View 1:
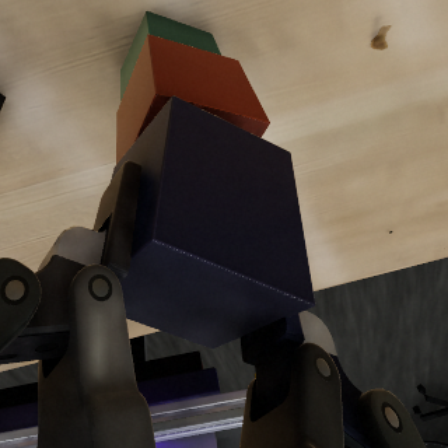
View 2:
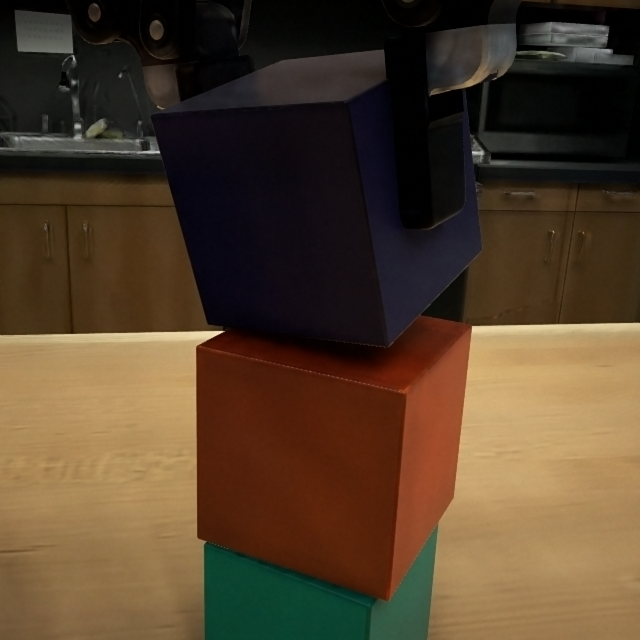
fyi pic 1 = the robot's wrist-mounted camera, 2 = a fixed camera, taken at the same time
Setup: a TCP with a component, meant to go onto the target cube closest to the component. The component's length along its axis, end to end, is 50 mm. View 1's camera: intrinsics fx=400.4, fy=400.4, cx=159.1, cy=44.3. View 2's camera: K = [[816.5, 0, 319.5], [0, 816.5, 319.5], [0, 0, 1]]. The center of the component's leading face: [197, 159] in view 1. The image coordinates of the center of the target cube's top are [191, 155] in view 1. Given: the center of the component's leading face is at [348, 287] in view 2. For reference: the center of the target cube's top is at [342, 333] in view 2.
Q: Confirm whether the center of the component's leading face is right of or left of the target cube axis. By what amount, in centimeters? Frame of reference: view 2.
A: 0.1 cm right
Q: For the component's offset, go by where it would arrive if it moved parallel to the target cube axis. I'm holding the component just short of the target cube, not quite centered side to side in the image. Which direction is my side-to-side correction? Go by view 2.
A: Leftward.
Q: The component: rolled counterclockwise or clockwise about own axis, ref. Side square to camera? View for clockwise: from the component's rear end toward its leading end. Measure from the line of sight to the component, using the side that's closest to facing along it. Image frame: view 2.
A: clockwise
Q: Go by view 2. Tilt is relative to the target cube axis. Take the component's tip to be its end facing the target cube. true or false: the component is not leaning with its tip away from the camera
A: false
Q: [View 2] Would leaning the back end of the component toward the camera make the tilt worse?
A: Yes
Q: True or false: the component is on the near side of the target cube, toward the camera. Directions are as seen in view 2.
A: False
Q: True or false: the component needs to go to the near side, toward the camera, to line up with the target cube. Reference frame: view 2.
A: True
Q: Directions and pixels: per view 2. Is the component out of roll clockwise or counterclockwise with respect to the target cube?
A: clockwise
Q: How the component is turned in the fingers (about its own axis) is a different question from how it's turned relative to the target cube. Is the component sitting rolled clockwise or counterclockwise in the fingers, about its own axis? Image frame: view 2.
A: clockwise
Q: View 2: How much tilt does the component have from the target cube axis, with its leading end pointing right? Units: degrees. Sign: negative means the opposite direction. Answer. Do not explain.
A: 13.1
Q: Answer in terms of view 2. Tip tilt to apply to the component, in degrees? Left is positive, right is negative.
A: +13.1°
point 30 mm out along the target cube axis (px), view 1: [205, 217]
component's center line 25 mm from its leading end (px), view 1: [192, 221]
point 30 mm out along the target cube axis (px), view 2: [349, 208]
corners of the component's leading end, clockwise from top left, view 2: [206, 325], [318, 243], [483, 251], [388, 349]
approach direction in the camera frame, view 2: [-0.05, 0.95, 0.31]
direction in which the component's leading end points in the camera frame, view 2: [0.19, 0.88, 0.43]
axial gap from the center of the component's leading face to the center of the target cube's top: 0.9 cm
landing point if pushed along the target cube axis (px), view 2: [345, 324]
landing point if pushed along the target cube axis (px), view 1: [193, 142]
